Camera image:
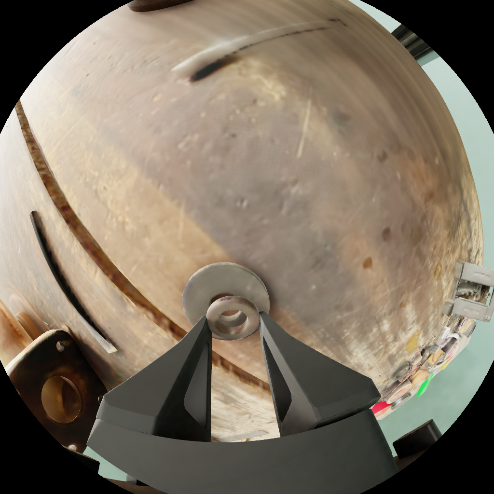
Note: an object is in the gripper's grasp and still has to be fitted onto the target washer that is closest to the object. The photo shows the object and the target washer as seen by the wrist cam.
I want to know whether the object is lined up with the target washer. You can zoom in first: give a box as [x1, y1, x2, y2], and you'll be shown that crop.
[150, 210, 330, 390]
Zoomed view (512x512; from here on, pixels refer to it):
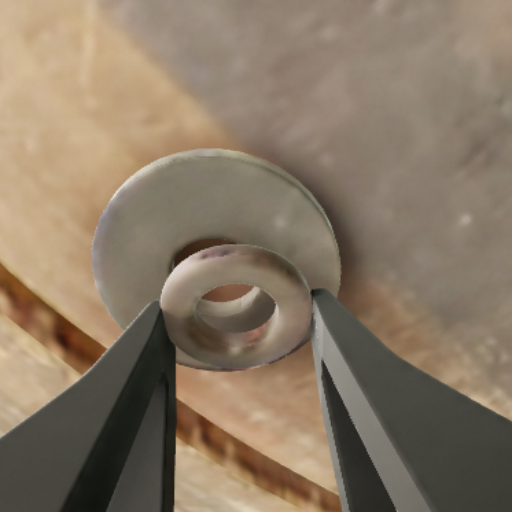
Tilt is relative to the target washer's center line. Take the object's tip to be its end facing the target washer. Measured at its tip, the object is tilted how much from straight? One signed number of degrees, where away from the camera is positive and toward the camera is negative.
-6.0°
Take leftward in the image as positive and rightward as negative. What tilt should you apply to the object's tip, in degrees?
-4.2°
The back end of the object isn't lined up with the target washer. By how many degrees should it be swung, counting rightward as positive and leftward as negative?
-4.2°
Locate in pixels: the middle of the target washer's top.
(215, 279)
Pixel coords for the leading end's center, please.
(236, 303)
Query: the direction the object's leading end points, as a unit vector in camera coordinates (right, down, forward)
[-0.09, -0.36, 0.93]
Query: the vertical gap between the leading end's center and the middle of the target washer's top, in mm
8 mm
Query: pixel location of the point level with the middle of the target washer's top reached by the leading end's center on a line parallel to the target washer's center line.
(237, 282)
